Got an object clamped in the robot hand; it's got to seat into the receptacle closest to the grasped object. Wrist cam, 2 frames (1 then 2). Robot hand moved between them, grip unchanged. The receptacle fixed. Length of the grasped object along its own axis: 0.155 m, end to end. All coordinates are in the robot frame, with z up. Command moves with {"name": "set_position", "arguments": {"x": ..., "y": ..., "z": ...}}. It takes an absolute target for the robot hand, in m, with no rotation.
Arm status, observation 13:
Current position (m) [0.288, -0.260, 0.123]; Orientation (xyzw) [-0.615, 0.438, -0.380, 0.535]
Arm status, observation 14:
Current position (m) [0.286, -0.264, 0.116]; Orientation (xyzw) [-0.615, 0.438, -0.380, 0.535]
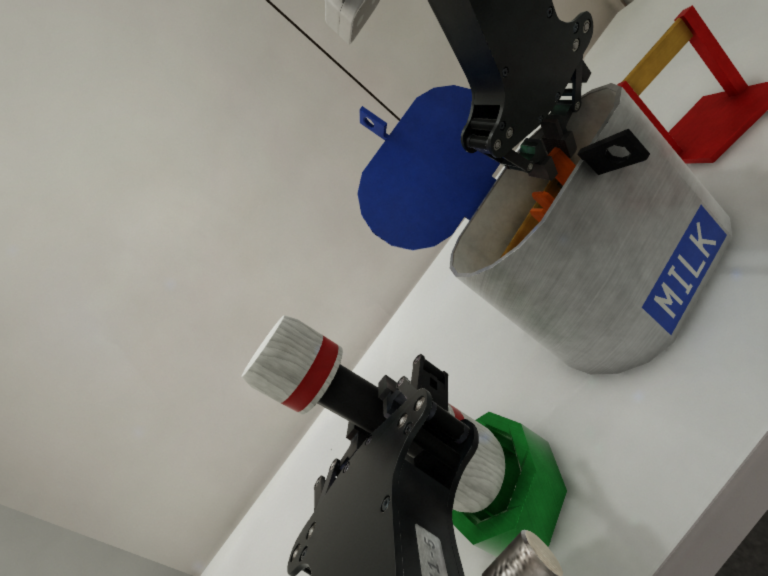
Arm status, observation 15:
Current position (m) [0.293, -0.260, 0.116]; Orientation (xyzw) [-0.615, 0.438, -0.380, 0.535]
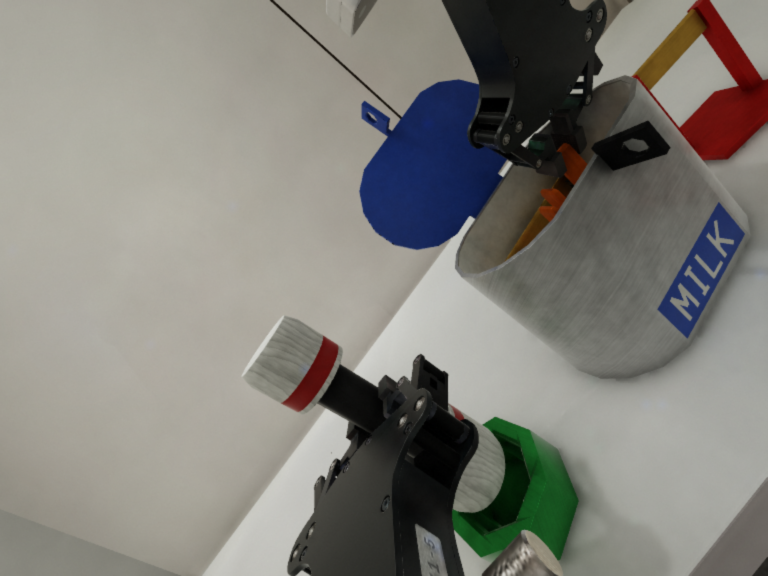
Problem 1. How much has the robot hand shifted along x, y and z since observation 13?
[0.005, 0.000, -0.007]

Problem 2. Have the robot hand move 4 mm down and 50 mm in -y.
{"name": "set_position", "arguments": {"x": 0.293, "y": -0.310, "z": 0.112}}
